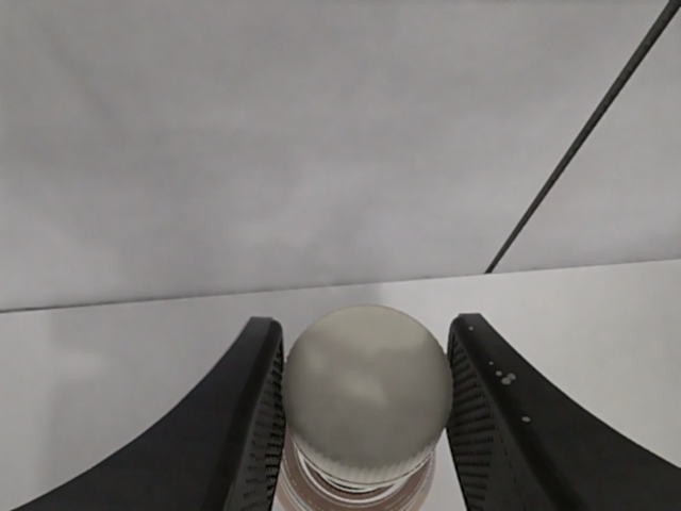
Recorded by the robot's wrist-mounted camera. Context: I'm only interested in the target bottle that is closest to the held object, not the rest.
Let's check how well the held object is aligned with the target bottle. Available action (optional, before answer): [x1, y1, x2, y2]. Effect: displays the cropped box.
[190, 201, 500, 511]
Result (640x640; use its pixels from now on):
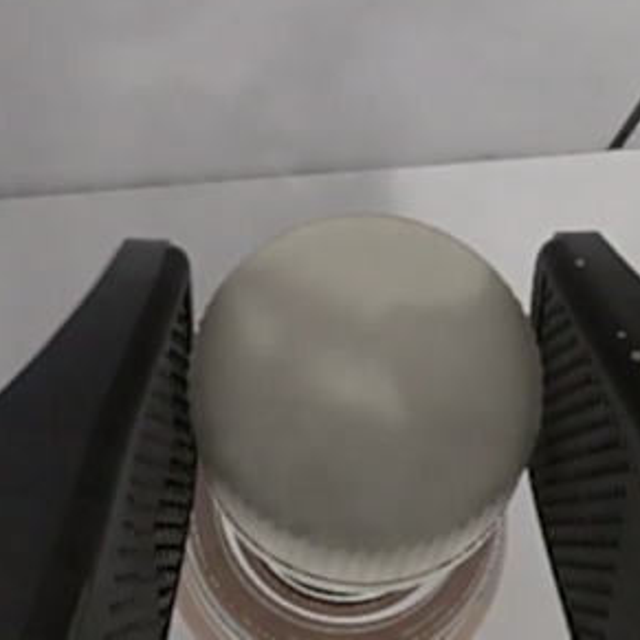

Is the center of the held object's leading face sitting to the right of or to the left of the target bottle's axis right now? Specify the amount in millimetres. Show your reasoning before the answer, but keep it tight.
Lower end at (360,422), target bottle at (346,484)
Gap along the axis ≈ 3.3 mm
Pushed straight on, it lands at (359,426)
Its miss has a component of 13.3 px to the right
Scale that way ≈ 10.13 px/mm
Offset = 13.3 / 10.13 = 1.3 mm
So: right, 1.3 mm

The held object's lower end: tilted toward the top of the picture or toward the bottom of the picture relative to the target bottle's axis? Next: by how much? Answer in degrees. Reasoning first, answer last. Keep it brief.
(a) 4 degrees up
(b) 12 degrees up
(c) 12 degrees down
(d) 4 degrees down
Lower end at (360,422)
10 mm back along its center line: (364,388)
If it were straight, that would be at (364,410)
The difference has a component of 22.3 px toward the top of the picture
At about 11.28 px/mm, that's 22.3 / 11.28 = 2.0 mm
Its top leans asin(2.0 / 10) = 12° that way, so its lower end points toward the bottom of the picture
So: c

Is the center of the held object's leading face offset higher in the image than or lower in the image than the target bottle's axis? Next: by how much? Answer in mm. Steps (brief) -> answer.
Lower end at (360,422), target bottle at (346,484)
Gap along the axis ≈ 3.3 mm
Pushed straight on, it lands at (359,426)
Its miss has a component of 58.3 px toward the top of the picture
Scale that way ≈ 10.44 px/mm
Offset = 58.3 / 10.44 = 5.6 mm
So: higher, 5.6 mm

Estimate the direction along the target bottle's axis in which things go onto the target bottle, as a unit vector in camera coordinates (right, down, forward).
[0.00, 0.34, 0.94]

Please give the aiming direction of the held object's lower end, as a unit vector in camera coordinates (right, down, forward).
[0.00, 0.52, 0.86]

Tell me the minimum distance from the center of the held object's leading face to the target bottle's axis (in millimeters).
5.7 mm
